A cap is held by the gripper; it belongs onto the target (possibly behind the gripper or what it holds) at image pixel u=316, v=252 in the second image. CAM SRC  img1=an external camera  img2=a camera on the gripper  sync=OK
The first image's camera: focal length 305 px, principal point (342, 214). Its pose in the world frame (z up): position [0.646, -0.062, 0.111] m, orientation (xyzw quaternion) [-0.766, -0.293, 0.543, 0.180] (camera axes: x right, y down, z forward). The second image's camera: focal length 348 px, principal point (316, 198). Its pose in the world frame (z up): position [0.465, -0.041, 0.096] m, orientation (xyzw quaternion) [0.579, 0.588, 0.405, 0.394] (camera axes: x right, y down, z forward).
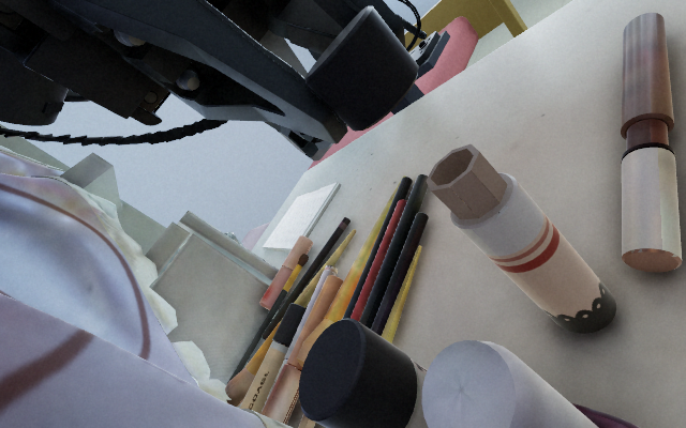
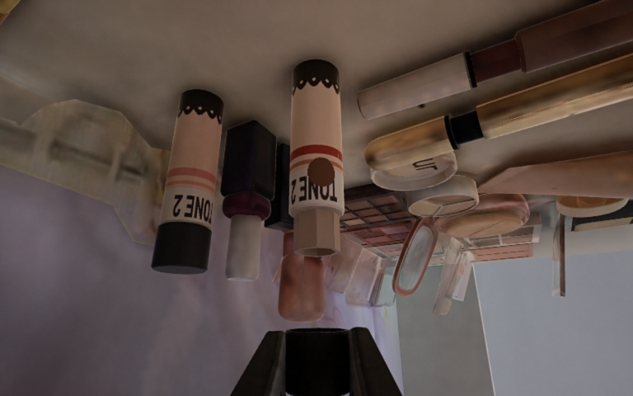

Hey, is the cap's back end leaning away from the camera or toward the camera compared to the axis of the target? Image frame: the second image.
Away
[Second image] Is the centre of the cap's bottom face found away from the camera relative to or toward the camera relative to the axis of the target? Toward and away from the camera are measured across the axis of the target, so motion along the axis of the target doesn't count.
Toward
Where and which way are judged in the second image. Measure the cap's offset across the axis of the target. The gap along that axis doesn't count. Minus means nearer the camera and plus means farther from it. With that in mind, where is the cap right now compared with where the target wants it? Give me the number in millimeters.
-1.5 mm
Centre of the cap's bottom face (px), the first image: (384, 100)
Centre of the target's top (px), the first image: (450, 167)
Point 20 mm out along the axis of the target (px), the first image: (397, 110)
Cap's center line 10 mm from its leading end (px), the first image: (354, 66)
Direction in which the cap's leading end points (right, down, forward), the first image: [0.70, 0.57, 0.42]
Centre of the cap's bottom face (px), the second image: (317, 329)
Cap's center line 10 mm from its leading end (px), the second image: (317, 366)
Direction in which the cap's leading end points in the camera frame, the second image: [-0.01, -0.96, 0.29]
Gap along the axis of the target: 23.7 mm
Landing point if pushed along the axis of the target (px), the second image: (316, 251)
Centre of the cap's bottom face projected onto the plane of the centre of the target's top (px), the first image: (447, 166)
